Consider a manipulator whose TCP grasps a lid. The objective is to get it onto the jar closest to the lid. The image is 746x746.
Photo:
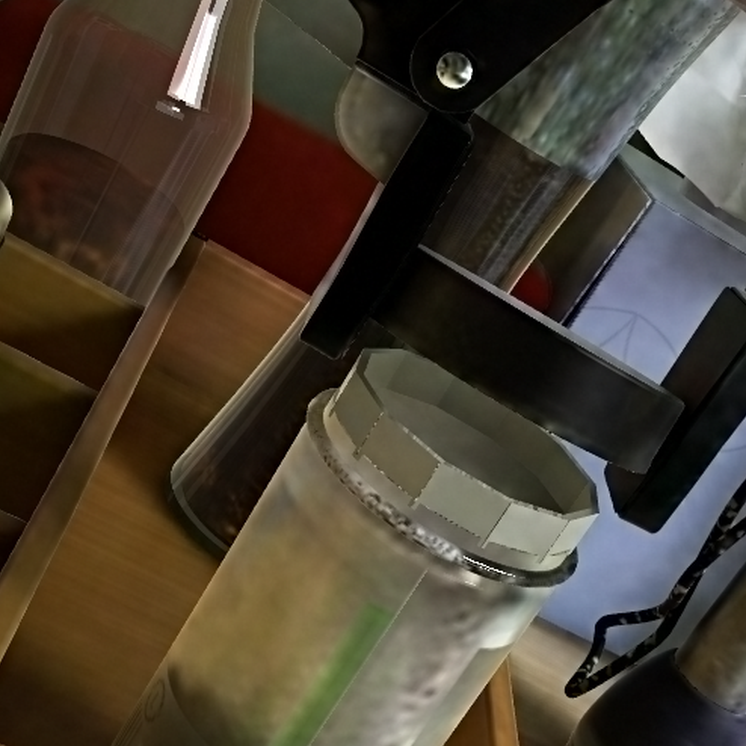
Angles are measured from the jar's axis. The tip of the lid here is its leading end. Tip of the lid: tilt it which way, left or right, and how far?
3° to the left
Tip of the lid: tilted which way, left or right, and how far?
3° to the right
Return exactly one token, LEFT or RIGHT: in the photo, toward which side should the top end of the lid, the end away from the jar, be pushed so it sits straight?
RIGHT
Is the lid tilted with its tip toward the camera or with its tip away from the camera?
It's tilted 11° with its tip toward the camera.
